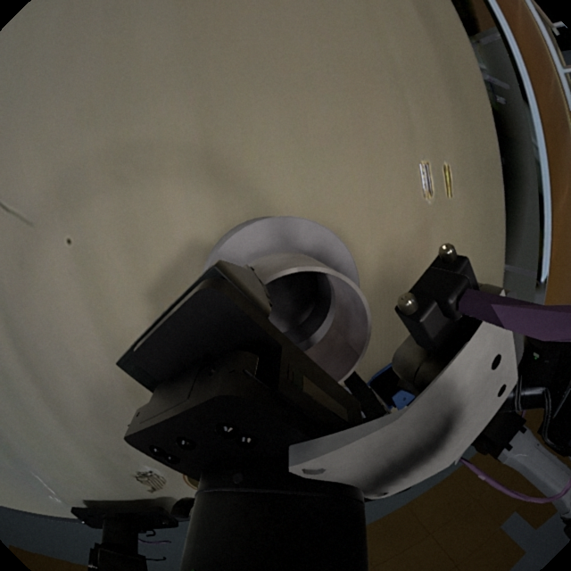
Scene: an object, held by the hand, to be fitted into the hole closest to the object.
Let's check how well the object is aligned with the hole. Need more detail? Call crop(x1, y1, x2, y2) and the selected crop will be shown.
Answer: crop(200, 170, 430, 400)
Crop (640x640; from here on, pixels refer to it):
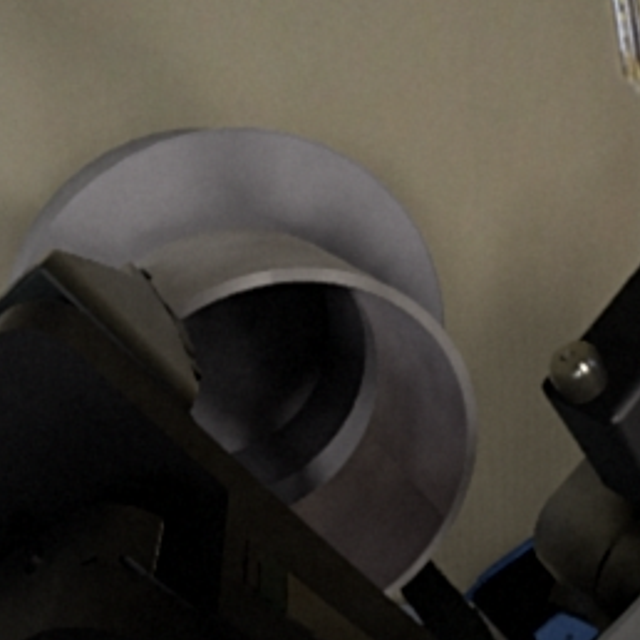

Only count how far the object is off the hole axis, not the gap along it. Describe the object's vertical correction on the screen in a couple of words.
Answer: Move it down

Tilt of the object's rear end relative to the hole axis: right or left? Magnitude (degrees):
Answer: Left, 4°

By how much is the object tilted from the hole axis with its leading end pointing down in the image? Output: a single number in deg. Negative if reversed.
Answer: -1

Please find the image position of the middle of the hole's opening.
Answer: [242, 369]

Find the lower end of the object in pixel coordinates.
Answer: [235, 390]

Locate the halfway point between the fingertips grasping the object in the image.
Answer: [255, 420]

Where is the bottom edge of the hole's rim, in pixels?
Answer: [241, 492]

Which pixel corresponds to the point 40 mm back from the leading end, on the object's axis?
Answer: [279, 460]

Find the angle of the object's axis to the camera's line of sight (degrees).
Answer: 24°

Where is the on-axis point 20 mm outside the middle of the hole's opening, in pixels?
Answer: [263, 392]

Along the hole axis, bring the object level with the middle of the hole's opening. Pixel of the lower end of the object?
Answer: [203, 352]

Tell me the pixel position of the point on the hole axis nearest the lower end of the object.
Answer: [279, 409]

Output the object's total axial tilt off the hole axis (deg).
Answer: 4°
